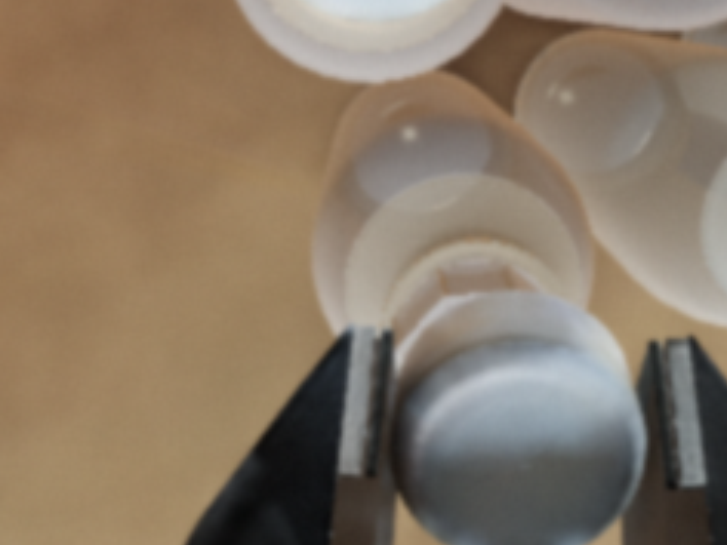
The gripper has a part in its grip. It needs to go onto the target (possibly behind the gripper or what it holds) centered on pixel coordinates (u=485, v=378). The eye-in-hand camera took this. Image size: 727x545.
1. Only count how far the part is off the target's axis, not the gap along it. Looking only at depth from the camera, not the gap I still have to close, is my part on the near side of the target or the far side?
It's on the far side.
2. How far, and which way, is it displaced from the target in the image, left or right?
2.7 mm right
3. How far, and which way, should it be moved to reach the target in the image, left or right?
2.7 mm left
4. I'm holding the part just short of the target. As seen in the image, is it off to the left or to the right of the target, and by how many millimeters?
To the right, 2.7 mm
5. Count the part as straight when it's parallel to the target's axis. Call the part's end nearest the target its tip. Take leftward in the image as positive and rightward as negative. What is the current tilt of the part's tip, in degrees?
-6°
